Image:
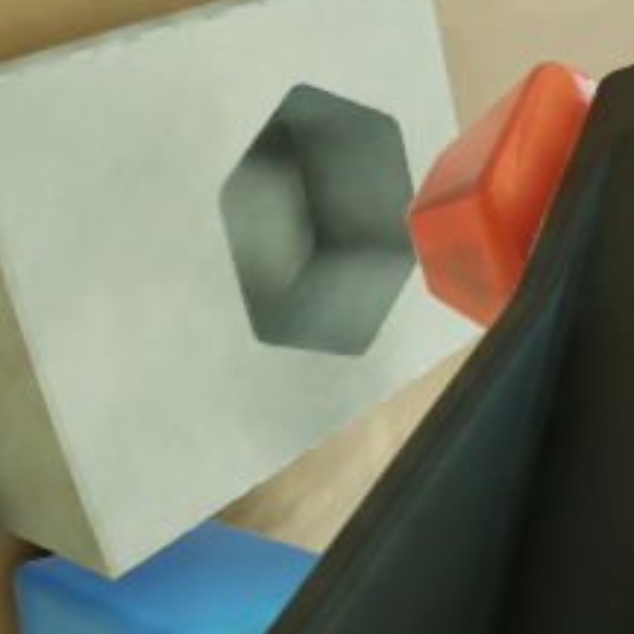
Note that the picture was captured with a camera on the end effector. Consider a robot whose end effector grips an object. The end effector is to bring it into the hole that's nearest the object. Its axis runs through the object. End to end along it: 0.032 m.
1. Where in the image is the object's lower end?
(458, 230)
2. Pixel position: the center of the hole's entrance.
(330, 223)
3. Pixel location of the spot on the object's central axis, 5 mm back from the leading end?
(499, 227)
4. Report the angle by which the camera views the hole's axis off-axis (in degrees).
43 degrees
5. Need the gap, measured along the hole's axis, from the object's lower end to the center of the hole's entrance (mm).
20.5 mm
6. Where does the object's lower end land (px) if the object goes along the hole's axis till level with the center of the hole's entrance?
(313, 226)
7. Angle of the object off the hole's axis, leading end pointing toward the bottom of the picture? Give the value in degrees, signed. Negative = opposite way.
+5
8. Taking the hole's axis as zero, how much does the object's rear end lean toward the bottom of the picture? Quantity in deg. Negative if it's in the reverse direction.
-5
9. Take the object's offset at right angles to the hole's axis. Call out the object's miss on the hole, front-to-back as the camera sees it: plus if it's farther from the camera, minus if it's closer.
-2.5 mm
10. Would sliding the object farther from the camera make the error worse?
No
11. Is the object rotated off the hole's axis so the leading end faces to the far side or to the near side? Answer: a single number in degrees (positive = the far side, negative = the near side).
0
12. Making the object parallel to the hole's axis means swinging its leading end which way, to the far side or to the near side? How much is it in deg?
0 degrees
